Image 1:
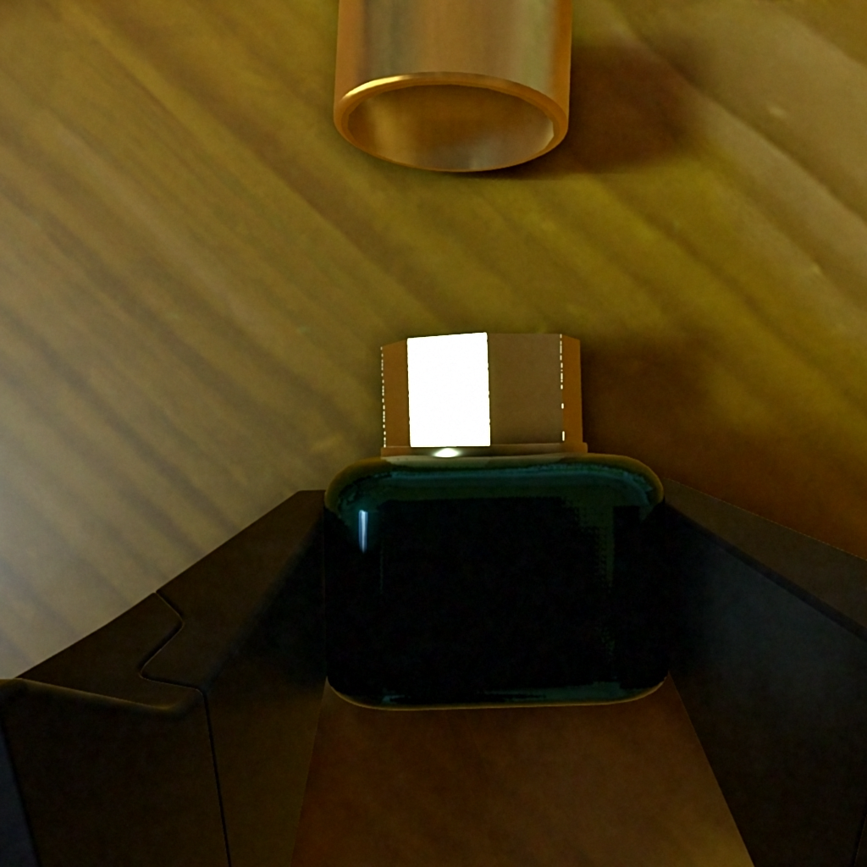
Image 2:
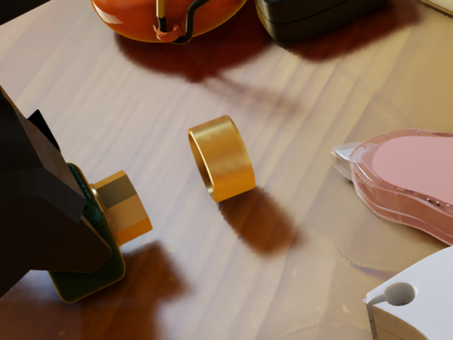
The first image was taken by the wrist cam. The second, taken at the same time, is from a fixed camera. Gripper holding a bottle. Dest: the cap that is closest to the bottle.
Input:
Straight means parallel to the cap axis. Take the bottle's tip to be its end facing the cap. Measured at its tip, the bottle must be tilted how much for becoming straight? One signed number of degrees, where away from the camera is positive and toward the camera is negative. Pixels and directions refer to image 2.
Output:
-2°

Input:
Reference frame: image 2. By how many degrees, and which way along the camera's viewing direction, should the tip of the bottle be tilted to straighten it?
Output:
2° toward the camera

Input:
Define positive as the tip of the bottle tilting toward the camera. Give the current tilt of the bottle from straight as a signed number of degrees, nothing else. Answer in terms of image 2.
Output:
-2

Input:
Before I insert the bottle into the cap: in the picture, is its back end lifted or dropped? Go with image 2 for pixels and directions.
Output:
Dropped

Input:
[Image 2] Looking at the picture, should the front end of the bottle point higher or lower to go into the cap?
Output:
lower

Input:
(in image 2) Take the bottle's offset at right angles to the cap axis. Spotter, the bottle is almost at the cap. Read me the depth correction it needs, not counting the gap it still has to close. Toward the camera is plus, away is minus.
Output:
-4 mm

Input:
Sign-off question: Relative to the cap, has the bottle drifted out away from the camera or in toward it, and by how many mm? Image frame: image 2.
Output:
In toward the camera, 4 mm

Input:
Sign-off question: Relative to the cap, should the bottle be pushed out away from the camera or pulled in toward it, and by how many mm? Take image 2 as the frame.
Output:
Out away from the camera, 4 mm

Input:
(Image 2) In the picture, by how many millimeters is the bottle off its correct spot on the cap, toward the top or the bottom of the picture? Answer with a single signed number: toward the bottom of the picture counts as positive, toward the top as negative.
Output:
+3 mm

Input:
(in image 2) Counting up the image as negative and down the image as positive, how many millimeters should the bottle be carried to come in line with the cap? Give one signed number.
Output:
-3 mm

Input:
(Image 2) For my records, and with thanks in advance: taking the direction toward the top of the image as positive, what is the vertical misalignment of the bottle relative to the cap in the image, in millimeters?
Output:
-3 mm
